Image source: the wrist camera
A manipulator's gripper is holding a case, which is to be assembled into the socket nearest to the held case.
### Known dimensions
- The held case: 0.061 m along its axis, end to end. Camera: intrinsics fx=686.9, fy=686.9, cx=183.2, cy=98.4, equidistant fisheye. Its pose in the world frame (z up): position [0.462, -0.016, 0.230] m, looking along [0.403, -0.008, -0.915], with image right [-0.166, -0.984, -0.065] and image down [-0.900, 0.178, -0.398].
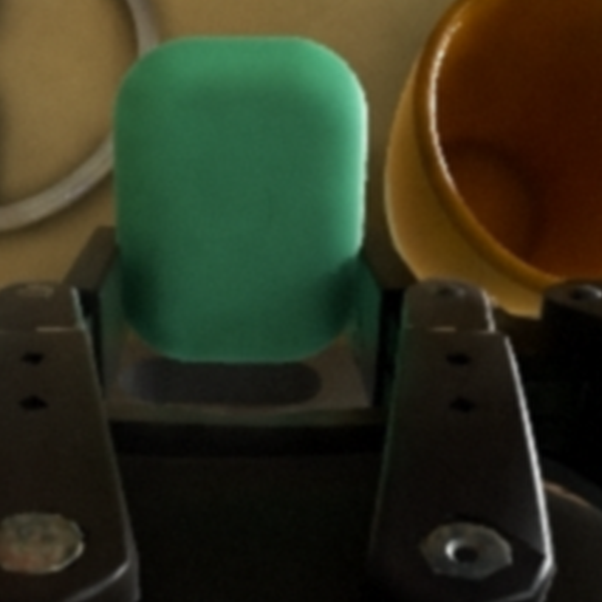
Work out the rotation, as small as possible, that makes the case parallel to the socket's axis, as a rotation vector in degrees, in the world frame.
[1, 2, 0]
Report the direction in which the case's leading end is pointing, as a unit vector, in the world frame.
[-0.85, 0.17, -0.50]
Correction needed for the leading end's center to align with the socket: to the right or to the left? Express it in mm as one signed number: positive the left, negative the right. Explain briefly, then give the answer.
Leading end at [236, 355], socket at [220, 380]
Gap along the axis ≈ 18.8 mm
Pushed straight in, it lands at [234, 436]
Its miss has a component of 15.4 px to the right
Scale that way ≈ 4.57 px/mm
Offset = 15.4 / 4.57 = 3.4 mm
Answer: 3.4
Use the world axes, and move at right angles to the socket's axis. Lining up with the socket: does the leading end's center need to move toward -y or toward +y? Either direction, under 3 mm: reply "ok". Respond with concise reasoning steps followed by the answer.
Move to the right ≈ -3.4 mm, along [-0.20, -0.98, 0.00]
Move away from the viewer ≈ 25.6 mm, along [0.45, -0.09, -0.89]
y: -3.4 × -0.98 + 25.6 × -0.09 = 1.0 mm
Answer: ok
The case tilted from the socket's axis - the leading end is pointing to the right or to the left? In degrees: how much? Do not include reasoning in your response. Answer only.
0 degrees
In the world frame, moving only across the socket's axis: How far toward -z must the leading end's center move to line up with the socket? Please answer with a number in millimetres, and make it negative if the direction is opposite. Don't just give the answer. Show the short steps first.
Move to the right ≈ -3.4 mm, along [-0.20, -0.98, 0.00]
Move away from the viewer ≈ 25.6 mm, along [0.45, -0.09, -0.89]
z: -3.4 × 0.0 + 25.6 × -0.89 = -22.8 mm
Answer: 22.8
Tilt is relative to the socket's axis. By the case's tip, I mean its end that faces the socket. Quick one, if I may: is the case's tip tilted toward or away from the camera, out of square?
Away
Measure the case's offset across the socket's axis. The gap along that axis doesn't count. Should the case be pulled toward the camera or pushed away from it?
pushed
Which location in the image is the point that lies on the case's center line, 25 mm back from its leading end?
[239, 233]
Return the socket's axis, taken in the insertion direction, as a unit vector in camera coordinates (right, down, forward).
[0.00, 1.00, 0.07]
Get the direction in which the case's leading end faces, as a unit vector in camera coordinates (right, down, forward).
[0.01, 0.99, 0.11]
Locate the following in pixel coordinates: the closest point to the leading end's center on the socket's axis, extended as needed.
[221, 307]
